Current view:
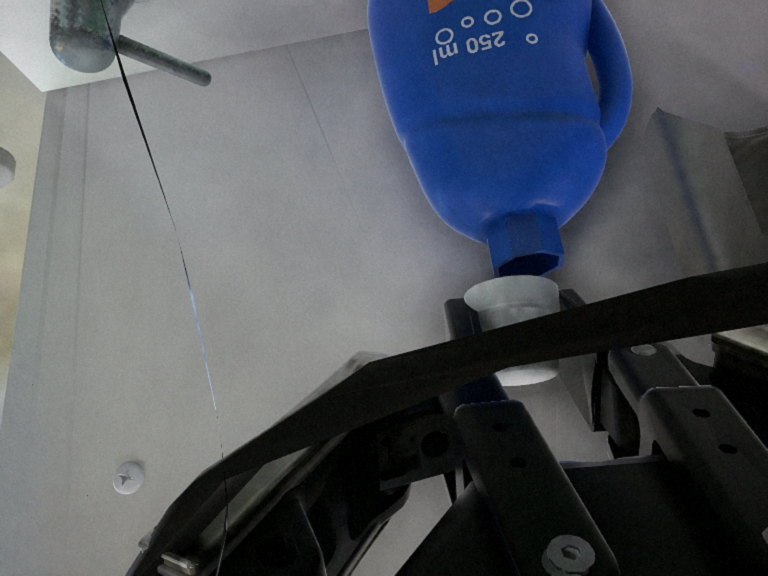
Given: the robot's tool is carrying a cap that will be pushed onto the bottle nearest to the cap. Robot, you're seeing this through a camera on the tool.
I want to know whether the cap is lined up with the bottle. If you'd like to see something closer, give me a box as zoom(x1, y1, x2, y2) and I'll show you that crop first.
zoom(390, 200, 620, 430)
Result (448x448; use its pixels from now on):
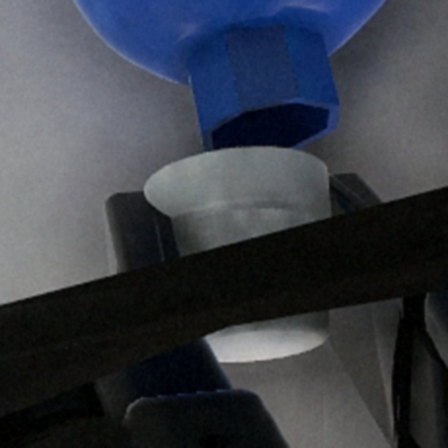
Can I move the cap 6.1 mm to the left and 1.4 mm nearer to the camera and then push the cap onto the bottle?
Not yet. That move goes the wrong way. Tilt the cap's back end 3° to the right, pivoting on its leading end. Shift the cap 6.1 mm to the right and 1.4 mm nearer to the camera. Then slide it straight on.
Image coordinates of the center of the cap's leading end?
(234, 179)
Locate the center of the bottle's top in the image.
(269, 129)
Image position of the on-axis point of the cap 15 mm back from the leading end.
(249, 283)
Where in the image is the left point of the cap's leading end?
(143, 193)
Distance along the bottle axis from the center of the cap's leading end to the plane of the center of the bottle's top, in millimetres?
5.6 mm
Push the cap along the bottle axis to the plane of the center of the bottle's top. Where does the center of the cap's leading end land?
(226, 142)
